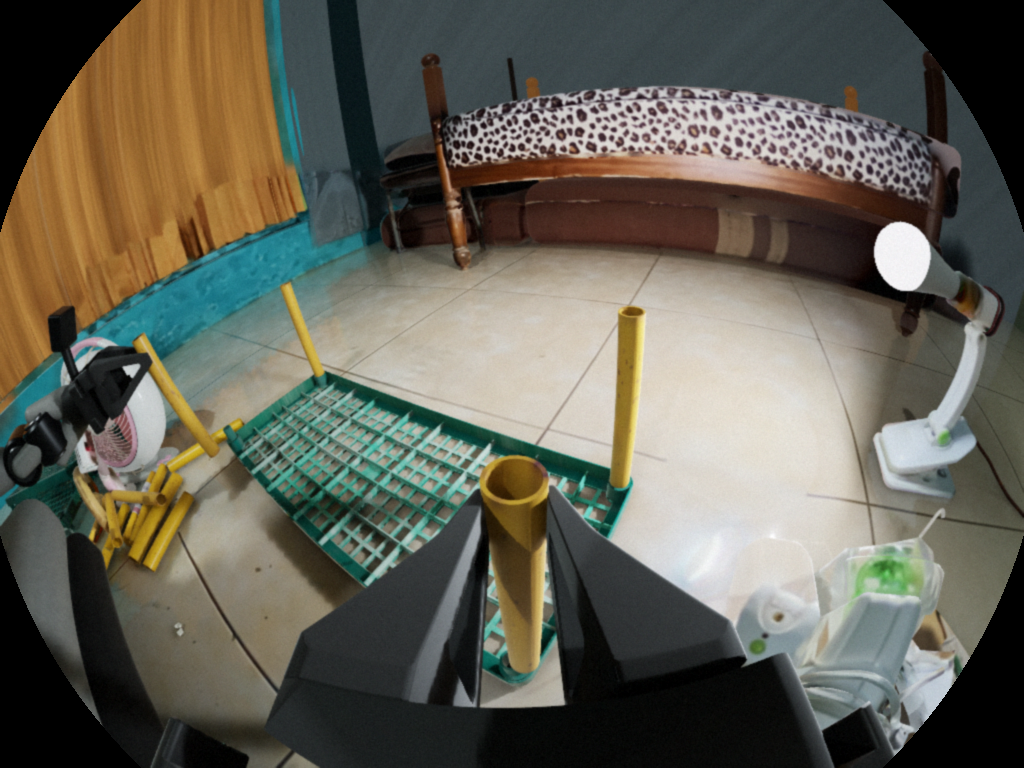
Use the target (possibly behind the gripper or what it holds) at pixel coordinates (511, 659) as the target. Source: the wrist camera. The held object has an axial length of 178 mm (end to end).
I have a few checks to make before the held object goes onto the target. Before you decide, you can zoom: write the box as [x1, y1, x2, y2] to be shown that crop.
[480, 600, 580, 700]
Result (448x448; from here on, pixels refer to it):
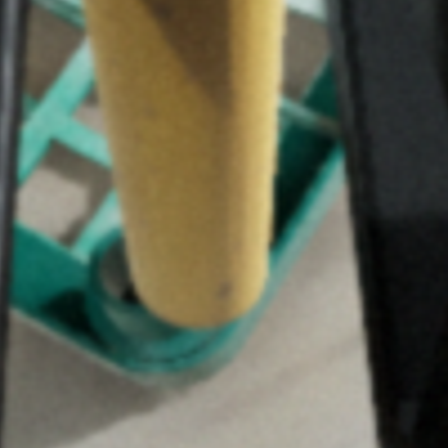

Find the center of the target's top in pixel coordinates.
[139, 268]

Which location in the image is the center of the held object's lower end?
[199, 269]

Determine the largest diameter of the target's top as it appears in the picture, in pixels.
105

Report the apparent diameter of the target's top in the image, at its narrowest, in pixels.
92

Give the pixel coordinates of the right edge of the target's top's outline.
[192, 266]

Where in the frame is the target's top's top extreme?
[139, 221]

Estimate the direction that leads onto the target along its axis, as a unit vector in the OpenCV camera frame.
[0.12, 0.82, 0.56]

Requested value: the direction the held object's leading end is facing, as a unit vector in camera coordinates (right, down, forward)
[0.04, 0.86, 0.51]

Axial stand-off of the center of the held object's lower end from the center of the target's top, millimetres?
Hard to tell when looking along the axis: roughly 0 to 23 mm. A look from the side would settle it.

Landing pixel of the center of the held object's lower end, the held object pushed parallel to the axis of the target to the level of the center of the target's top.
[202, 275]

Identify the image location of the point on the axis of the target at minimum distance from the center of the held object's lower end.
[135, 262]

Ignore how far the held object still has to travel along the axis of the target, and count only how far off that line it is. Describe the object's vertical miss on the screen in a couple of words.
Too far down

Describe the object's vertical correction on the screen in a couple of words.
Move it up

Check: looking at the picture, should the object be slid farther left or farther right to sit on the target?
Farther left

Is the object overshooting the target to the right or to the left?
right

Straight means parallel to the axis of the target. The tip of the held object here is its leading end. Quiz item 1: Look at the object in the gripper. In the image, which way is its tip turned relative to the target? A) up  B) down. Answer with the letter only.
B

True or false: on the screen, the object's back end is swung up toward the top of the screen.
True
